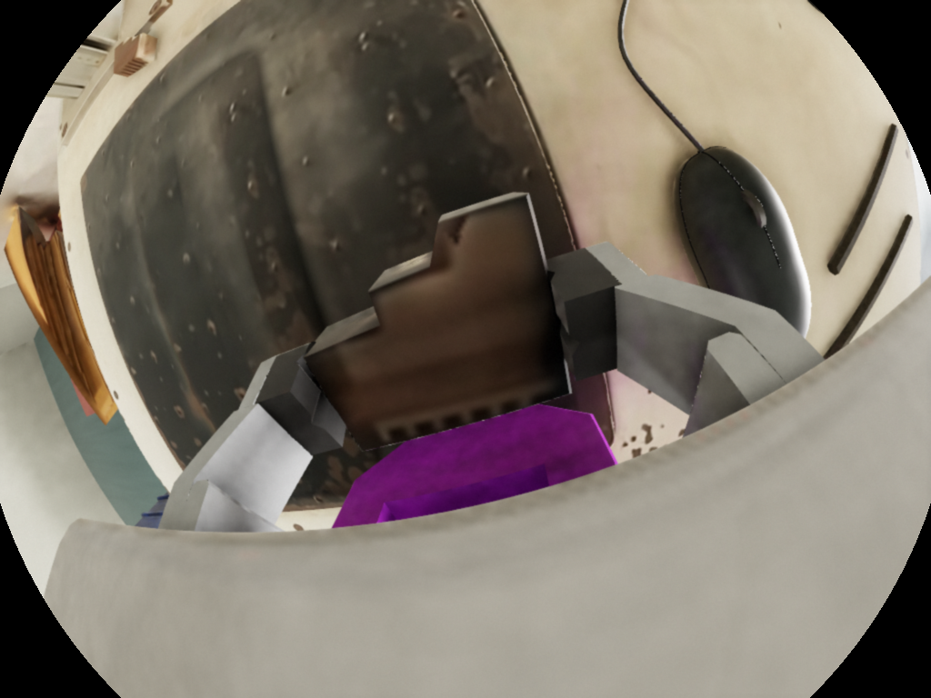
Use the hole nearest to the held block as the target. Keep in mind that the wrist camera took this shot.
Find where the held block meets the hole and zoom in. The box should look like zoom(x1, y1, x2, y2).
zoom(270, 120, 770, 620)
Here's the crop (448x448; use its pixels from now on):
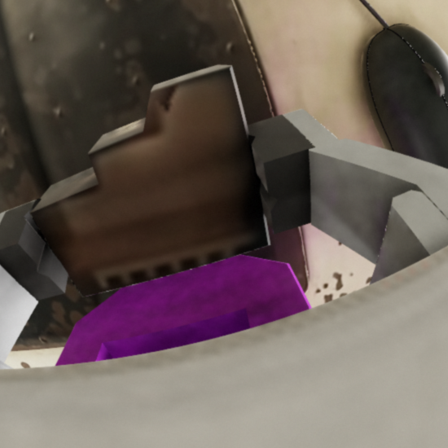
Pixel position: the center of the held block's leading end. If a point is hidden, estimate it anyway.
(170, 256)
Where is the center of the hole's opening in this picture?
(167, 347)
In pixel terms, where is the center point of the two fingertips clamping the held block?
(144, 183)
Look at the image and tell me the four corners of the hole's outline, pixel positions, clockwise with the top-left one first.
(102, 342), (245, 308), (254, 347), (89, 379)
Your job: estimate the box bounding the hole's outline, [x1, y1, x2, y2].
[89, 308, 254, 379]
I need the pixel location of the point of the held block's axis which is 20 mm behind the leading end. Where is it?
(142, 188)
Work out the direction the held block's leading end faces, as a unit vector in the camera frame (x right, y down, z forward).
[0.32, 0.84, 0.43]
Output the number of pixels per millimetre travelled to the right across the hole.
3.3
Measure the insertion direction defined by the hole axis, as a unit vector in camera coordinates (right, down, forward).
[0.36, 0.89, 0.29]
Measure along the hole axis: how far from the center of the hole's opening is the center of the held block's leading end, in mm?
27.1 mm
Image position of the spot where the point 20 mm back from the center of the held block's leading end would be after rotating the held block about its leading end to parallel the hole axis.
(139, 186)
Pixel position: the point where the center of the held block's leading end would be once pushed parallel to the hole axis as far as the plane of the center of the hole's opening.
(204, 330)
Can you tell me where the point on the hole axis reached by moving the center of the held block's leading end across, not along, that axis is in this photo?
(127, 276)
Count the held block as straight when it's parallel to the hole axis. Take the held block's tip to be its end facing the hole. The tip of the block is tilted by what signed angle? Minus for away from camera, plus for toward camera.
-9.2°
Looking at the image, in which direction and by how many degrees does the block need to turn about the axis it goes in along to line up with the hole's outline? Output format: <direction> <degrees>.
clockwise 2.5
